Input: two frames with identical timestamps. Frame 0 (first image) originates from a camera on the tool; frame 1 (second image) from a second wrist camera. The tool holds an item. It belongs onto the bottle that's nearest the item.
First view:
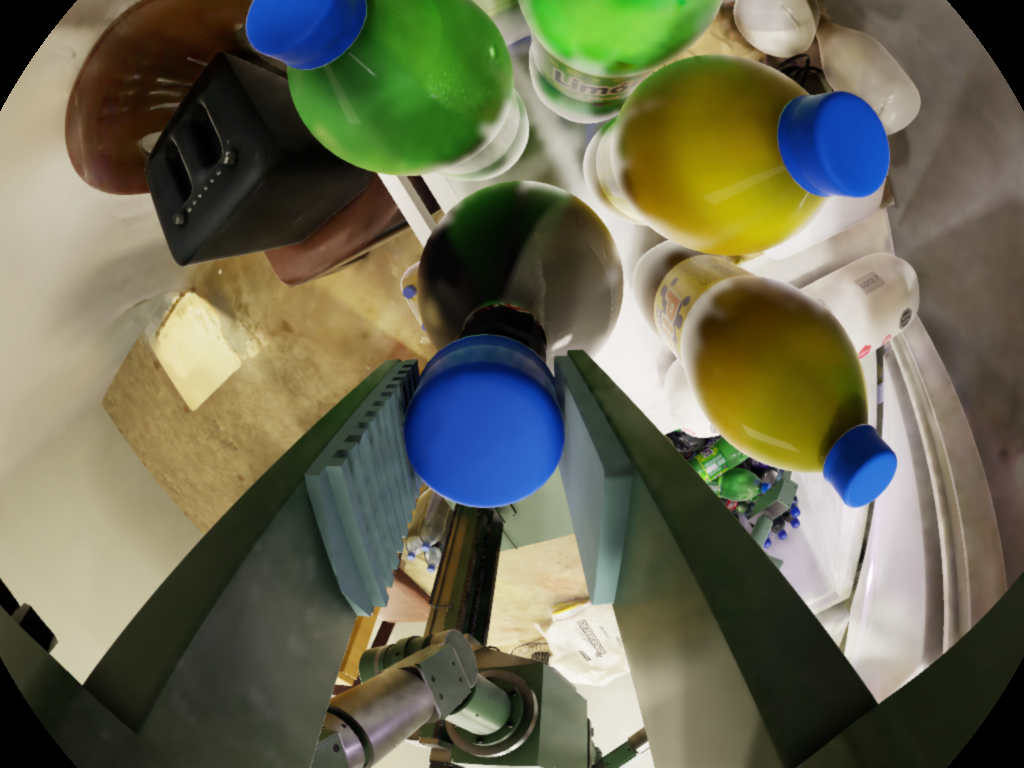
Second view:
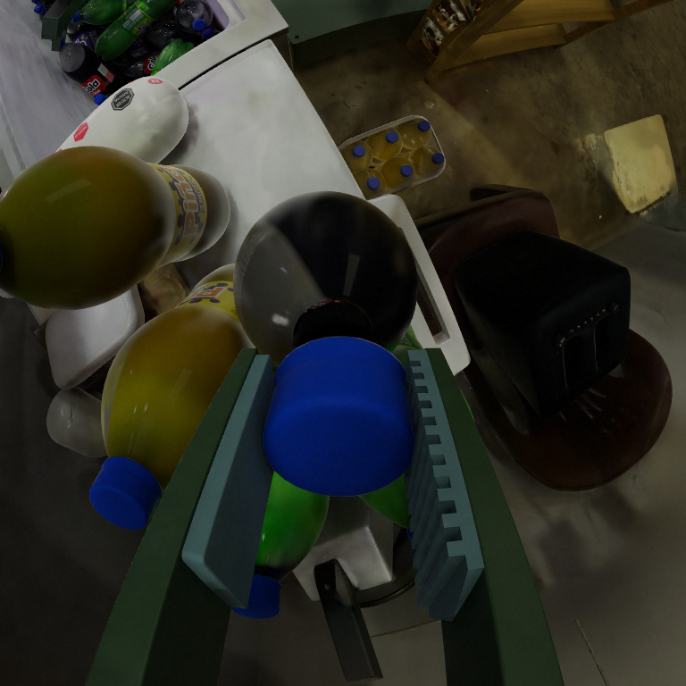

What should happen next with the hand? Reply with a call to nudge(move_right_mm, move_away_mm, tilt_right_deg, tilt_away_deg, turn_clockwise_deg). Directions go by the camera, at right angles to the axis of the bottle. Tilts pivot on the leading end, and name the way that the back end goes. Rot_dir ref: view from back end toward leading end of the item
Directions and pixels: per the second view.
nudge(0.1, 0.0, 7, -8, 0)
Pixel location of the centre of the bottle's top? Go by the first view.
(496, 367)
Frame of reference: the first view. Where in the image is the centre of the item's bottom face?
(486, 405)
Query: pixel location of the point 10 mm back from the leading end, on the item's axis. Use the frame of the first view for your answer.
(484, 424)
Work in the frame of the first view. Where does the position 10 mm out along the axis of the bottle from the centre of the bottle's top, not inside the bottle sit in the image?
(491, 385)
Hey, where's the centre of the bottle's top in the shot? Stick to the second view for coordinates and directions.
(336, 359)
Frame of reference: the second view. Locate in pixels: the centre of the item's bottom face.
(341, 395)
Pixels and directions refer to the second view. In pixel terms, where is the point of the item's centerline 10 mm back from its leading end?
(339, 426)
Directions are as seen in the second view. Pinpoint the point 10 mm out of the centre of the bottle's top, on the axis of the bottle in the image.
(338, 376)
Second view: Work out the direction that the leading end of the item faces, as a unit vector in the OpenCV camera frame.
[0.03, -0.52, 0.85]
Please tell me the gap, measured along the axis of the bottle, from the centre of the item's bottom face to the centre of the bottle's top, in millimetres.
19.1
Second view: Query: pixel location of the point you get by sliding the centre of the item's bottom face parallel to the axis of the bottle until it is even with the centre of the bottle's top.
(336, 359)
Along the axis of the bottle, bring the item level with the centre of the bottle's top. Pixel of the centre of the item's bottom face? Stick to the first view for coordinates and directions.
(497, 367)
